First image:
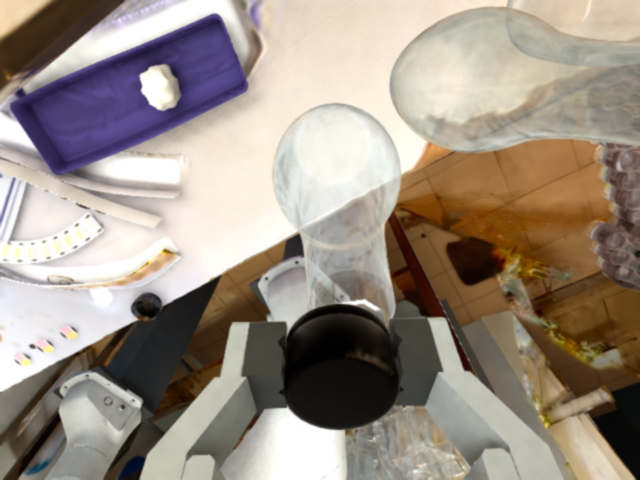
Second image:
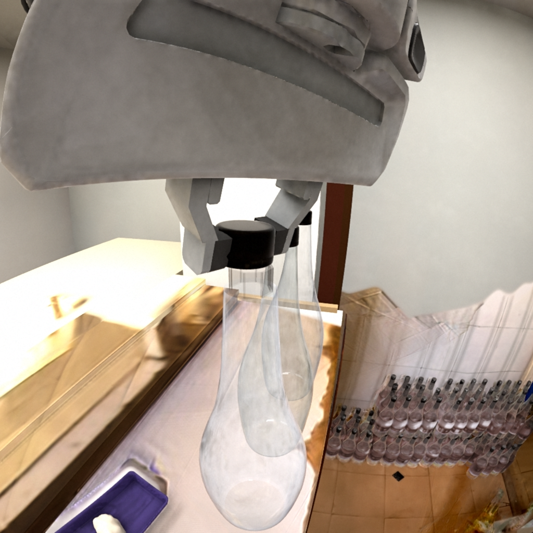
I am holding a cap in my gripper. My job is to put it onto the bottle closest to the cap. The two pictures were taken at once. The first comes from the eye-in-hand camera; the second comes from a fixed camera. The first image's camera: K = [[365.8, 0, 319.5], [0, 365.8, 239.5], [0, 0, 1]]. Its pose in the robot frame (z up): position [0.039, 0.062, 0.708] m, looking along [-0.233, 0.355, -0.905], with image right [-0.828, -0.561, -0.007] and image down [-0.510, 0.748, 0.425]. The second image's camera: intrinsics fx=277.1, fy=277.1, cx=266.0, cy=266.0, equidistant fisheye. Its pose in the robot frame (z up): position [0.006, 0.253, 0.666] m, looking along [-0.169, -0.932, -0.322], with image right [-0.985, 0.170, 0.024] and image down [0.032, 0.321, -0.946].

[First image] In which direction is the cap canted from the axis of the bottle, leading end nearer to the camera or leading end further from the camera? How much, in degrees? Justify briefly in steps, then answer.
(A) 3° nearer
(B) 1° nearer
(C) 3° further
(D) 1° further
If it were straight, the cap would be seen about 41° from end-on
It's seen about 44° from end-on
Its tail end leans 44 - 41 = 3° further from the camera, so its leading end points nearer to the camera
Final answer: A

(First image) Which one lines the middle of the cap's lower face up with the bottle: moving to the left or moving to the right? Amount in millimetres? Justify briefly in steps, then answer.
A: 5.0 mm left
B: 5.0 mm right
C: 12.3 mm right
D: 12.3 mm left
Leading end at (337, 344), bottle at (353, 332)
Gap along the axis ≈ 4.6 mm
Pushed straight on, it lands at (337, 333)
Its miss has a component of 16.5 px to the left
Scale that way ≈ 3.31 px/mm
Offset = 16.5 / 3.31 = 5.0 mm
Final answer: B

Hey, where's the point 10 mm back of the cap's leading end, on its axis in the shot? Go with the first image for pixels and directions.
(339, 371)

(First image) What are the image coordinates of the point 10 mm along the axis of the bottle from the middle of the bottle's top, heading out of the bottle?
(356, 356)

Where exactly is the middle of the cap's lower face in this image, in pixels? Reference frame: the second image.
(243, 259)

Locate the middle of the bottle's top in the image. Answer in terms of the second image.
(250, 265)

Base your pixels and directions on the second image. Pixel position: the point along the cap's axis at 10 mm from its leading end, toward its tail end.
(244, 240)

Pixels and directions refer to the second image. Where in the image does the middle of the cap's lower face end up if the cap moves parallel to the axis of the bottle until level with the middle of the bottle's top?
(243, 267)
